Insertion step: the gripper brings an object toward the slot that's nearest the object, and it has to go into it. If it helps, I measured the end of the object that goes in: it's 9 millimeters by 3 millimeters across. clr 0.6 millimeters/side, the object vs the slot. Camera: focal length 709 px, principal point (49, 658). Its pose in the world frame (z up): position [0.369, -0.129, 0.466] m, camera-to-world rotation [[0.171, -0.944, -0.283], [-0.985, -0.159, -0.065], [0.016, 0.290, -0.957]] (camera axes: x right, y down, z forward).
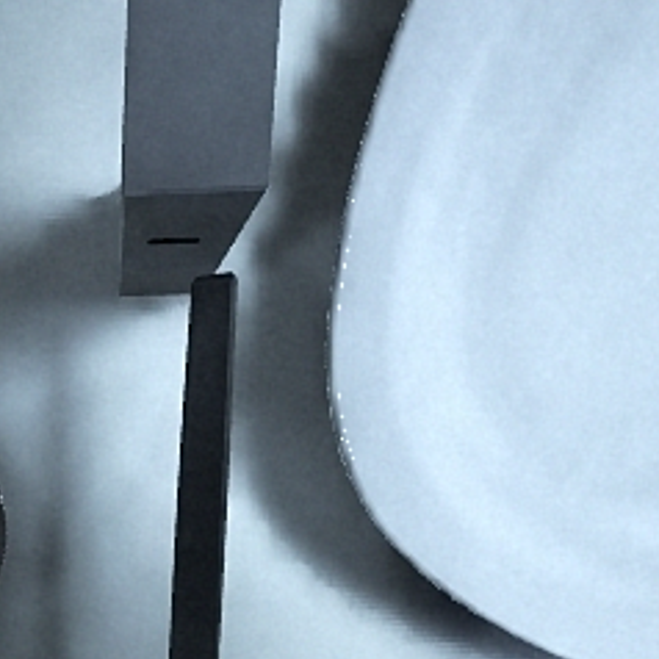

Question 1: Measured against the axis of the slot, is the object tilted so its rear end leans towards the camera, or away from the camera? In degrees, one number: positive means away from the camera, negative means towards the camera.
-1
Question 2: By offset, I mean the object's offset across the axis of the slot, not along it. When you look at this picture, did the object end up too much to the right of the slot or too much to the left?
right
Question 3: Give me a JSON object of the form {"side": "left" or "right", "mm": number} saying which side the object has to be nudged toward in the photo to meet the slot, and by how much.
{"side": "left", "mm": 8}
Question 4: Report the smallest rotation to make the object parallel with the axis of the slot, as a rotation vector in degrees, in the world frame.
[0, -1, 1]
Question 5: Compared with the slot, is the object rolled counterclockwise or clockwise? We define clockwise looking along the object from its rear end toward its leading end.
counterclockwise
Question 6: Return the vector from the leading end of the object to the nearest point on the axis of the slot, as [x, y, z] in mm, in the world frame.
[-1.3, 7.1, -4.4]
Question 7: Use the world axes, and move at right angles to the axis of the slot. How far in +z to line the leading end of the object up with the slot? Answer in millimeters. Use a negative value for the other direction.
-4
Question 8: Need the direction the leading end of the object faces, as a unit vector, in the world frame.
[0.99, 0.17, -0.01]
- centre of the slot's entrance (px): (174, 241)
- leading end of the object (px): (214, 274)
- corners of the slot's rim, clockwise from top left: (148, 239), (202, 237), (200, 243), (147, 245)
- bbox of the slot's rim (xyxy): [147, 237, 202, 245]
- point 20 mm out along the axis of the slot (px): (170, 352)
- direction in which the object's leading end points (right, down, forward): [0.00, -0.96, -0.28]
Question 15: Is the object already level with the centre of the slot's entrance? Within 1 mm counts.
no
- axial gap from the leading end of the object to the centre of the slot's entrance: 7 mm
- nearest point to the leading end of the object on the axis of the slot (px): (173, 279)
